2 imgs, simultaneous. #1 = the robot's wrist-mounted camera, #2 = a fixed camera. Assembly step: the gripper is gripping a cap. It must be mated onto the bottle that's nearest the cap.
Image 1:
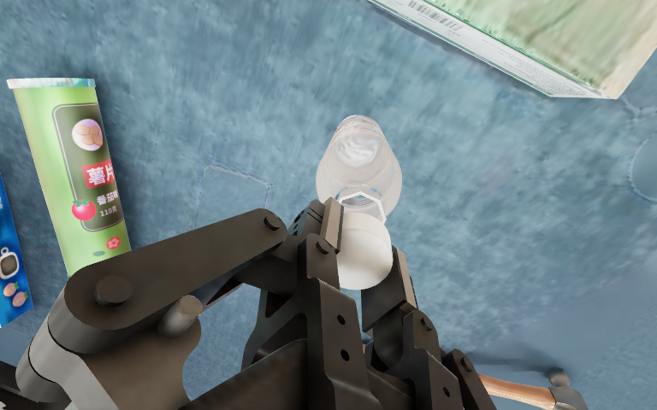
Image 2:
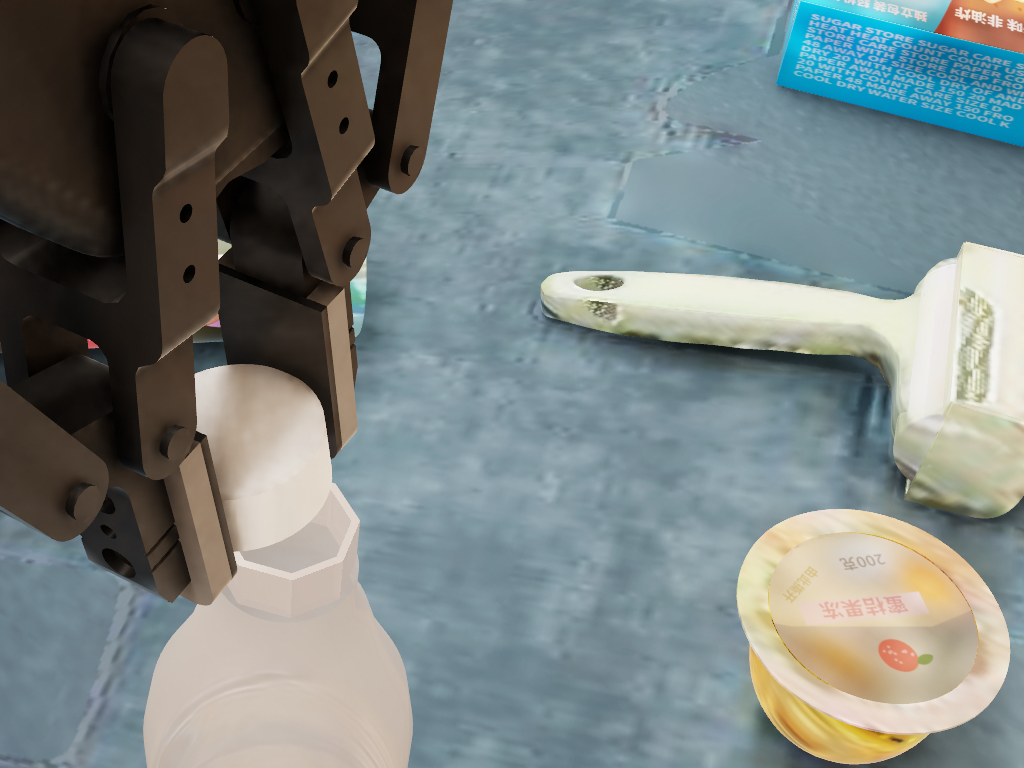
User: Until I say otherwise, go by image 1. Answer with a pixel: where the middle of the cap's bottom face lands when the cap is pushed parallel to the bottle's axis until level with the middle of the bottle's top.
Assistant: x=355, y=233
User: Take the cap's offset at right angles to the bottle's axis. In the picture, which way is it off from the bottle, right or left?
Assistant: left
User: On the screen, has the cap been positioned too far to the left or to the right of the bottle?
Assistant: It has been positioned too far to the left.
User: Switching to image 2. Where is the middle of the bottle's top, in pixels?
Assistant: x=288, y=523
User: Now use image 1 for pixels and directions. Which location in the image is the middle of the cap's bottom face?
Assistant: x=355, y=242
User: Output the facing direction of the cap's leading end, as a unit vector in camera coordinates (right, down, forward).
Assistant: [0.08, -0.46, 0.89]
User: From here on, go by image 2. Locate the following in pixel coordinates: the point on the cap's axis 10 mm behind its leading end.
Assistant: x=234, y=441
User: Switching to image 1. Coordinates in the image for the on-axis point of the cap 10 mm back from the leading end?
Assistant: x=354, y=256
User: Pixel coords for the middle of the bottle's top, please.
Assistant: x=358, y=217
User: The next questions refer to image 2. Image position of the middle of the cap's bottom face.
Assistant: x=242, y=481
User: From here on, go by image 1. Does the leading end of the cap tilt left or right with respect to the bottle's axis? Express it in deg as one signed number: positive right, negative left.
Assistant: 1
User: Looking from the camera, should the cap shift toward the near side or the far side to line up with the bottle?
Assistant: Near side
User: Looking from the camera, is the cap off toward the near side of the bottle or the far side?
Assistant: Far side
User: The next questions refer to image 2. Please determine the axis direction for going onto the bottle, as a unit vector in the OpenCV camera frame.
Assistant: [-0.13, 0.71, 0.69]
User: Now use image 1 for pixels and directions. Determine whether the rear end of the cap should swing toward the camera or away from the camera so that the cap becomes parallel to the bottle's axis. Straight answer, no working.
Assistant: Toward
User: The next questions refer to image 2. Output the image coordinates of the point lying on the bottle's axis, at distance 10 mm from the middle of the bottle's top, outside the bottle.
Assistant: x=289, y=485
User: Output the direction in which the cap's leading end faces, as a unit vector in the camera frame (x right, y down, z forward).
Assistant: [0.01, 0.70, 0.72]
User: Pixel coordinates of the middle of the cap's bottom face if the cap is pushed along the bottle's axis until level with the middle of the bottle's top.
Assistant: x=242, y=520
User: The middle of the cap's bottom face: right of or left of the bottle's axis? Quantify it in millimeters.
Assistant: 8 mm left
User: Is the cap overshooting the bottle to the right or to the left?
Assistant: left
